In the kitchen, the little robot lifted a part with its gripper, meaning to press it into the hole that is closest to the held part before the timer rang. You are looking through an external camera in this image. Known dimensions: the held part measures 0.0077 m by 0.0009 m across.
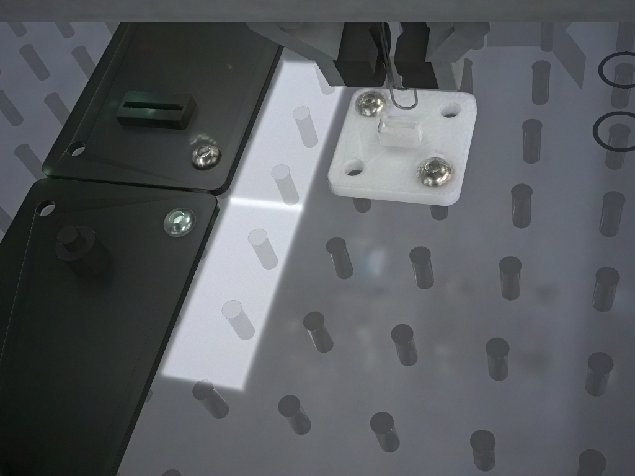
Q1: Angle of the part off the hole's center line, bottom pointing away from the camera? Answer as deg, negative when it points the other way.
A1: -2
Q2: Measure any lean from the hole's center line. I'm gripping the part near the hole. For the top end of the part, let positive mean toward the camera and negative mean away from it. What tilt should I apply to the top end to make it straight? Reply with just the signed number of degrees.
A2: 2
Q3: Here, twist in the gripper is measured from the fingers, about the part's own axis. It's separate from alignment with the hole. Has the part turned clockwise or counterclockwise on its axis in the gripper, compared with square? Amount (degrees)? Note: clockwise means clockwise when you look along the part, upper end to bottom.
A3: 0 degrees
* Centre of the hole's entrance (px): [399, 124]
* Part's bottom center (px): [406, 109]
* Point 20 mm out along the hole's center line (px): [390, 76]
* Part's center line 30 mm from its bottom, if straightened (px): [393, 30]
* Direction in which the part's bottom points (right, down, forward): [0.22, 0.57, 0.79]
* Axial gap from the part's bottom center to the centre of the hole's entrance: 8 mm
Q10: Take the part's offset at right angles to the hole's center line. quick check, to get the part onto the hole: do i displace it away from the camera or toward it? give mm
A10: away from the camera, 2 mm
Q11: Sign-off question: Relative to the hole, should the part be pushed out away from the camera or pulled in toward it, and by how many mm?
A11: Out away from the camera, 2 mm
